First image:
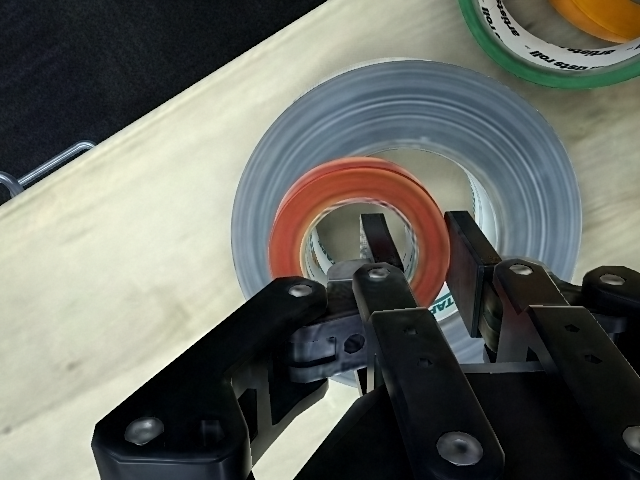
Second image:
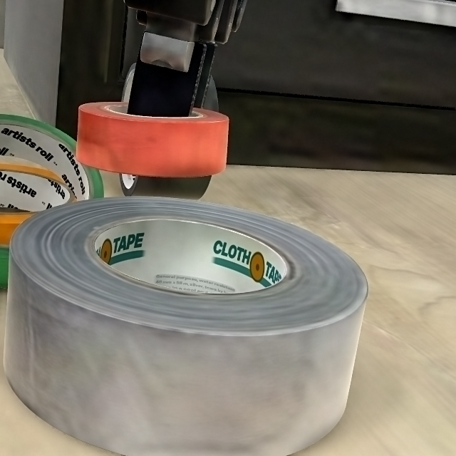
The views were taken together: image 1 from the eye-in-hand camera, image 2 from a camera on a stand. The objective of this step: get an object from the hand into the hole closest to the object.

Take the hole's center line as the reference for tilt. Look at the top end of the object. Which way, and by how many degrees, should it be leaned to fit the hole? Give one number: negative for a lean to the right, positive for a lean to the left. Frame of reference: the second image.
-2.7°

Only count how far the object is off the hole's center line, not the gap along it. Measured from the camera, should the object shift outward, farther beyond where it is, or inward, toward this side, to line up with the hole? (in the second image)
Outward

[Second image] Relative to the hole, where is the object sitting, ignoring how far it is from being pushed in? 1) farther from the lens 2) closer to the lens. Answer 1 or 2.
2

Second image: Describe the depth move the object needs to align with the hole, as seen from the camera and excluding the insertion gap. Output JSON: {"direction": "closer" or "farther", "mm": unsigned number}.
{"direction": "farther", "mm": 15}

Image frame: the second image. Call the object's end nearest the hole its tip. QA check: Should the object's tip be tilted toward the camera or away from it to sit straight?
The tip should be tilted 4.9° away from the camera.

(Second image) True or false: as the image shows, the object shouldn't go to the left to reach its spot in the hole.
True
